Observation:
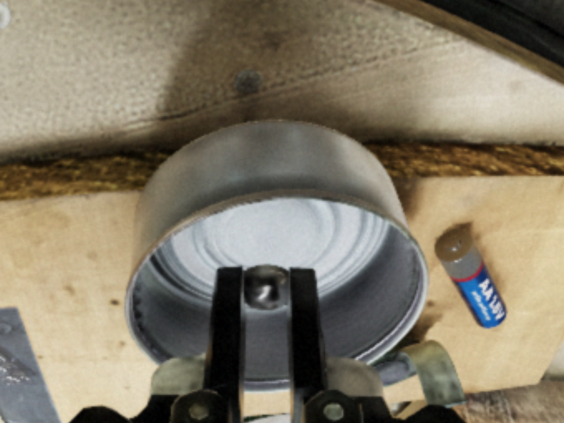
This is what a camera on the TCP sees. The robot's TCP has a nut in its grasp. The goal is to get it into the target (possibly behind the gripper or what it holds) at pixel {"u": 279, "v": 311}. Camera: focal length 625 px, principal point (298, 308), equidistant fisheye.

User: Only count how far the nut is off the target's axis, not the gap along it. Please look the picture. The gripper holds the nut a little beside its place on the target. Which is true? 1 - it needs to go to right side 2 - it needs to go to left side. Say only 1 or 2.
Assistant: 1
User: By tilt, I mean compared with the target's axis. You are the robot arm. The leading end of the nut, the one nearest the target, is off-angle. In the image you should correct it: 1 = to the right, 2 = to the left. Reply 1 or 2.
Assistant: 2
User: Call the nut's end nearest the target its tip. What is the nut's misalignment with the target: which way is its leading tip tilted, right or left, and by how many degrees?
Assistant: Right, 6 degrees
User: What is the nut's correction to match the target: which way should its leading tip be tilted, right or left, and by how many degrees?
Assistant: Left, 6 degrees
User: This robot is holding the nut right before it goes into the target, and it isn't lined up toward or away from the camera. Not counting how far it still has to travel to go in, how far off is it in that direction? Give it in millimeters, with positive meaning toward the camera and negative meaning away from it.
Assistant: +18.9 mm
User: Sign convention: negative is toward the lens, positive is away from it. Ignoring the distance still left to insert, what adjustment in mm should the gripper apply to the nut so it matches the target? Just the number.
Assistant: 18.9
